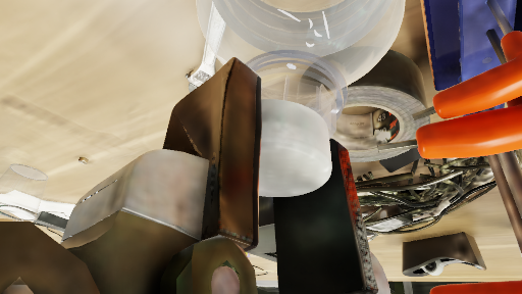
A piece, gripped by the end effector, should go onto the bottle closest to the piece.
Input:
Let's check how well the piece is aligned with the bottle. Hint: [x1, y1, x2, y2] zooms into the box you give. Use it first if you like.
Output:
[110, 50, 340, 280]
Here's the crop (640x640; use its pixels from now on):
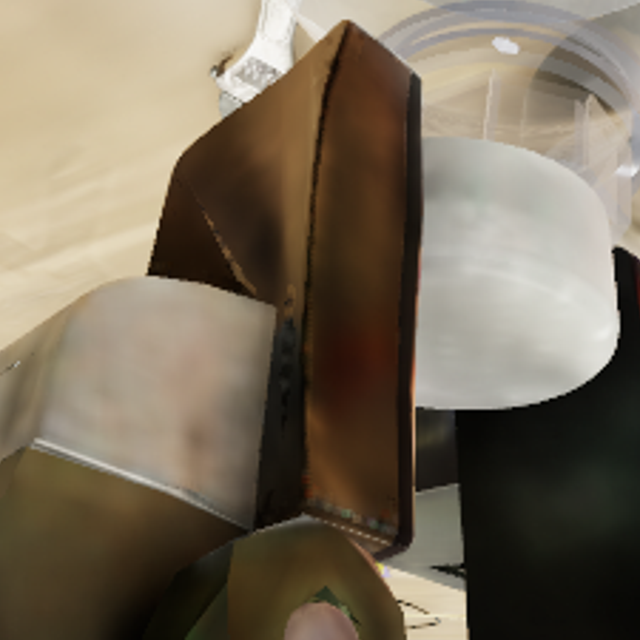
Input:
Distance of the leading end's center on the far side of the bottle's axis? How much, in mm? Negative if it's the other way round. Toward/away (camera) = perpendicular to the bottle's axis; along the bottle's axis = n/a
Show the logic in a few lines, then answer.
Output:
Leading end at x=452, y=234, bottle at x=501, y=224
Gap along the axis ≈ 1.8 mm
Pushed straight on, it lands at x=454, y=218
Its miss has a component of 0.7 px towards the camera
Scale that way ≈ 6.56 px/mm
Offset = 0.7 / 6.56 = 0.1 mm
Final answer: -0.1
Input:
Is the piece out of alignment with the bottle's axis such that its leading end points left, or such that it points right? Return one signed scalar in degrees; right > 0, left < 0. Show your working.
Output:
Leading end at x=452, y=234
10 mm back along its center line: x=444, y=337
If it were straight, that would be at x=438, y=336
The difference has a component of 5.8 px right
At about 12.36 px/mm, that's 5.8 / 12.36 = 0.5 mm
Its back end leans asin(0.5 / 10) = 3° that way, so its leading end points left
Final answer: -3
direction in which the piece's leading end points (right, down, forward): [0.08, -0.85, 0.52]
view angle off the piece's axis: 56°
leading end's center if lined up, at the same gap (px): x=499, y=241
